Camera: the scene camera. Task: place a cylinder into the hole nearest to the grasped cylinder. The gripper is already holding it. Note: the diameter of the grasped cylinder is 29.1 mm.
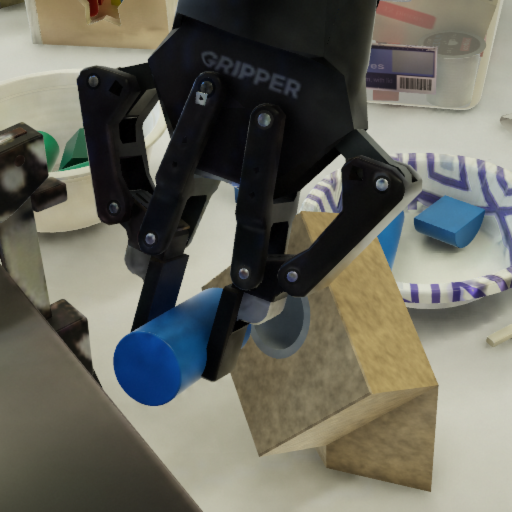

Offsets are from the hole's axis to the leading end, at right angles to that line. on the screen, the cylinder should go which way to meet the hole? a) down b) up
b
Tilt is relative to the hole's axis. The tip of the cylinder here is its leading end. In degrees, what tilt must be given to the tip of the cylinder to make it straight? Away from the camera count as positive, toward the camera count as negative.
-19°
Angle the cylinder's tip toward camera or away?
toward
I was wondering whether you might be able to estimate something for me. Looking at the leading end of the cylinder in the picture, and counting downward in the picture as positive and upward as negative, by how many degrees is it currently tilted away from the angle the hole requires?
-16°
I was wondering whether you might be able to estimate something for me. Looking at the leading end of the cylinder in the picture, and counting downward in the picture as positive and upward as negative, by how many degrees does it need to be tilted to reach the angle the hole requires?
+16°
